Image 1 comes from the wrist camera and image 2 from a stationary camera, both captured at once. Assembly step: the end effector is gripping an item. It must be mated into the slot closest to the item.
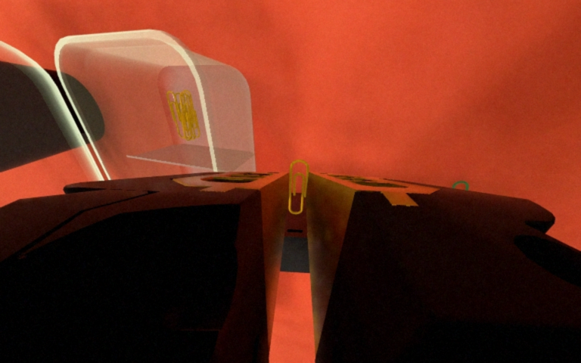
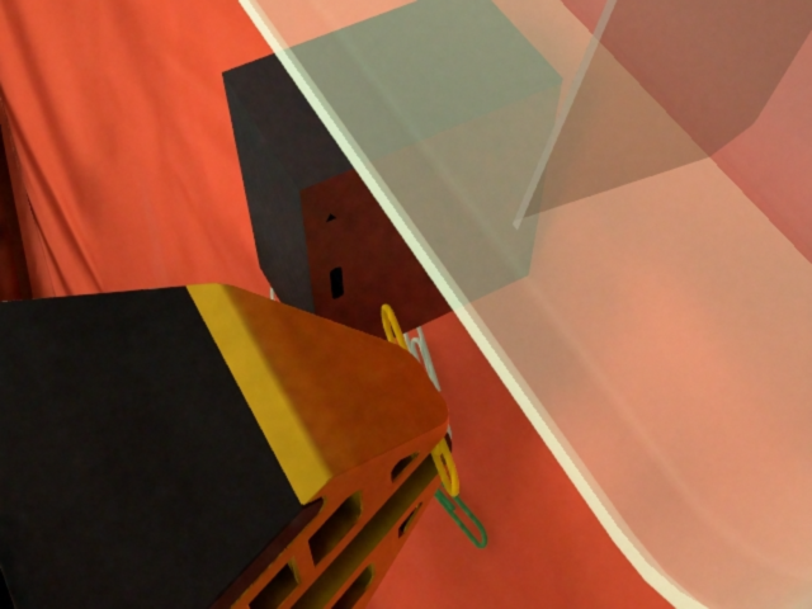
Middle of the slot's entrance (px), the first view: (295, 230)
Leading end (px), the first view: (295, 213)
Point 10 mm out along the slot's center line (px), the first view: (295, 216)
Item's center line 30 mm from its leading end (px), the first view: (297, 168)
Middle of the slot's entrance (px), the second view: (336, 283)
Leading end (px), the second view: (383, 307)
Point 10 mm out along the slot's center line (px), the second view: (364, 326)
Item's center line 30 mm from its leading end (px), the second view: (445, 463)
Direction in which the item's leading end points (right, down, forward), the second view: [-0.33, -0.79, 0.52]
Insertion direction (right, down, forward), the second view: [-0.49, -0.72, 0.49]
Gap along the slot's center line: 8.4 mm
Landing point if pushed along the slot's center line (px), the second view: (360, 272)
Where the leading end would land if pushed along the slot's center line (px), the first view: (295, 225)
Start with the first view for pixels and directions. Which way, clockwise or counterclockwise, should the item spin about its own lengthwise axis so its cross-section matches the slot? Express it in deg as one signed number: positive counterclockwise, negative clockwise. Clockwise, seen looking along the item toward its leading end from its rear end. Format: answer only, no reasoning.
1
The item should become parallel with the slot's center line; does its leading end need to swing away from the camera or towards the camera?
Towards
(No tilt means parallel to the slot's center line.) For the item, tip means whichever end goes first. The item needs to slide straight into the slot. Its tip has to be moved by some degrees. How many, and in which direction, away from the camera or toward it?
10 degrees, toward the camera.
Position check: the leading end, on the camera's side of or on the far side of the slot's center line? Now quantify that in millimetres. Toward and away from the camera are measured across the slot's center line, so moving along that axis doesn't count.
Far side, 4.5 mm
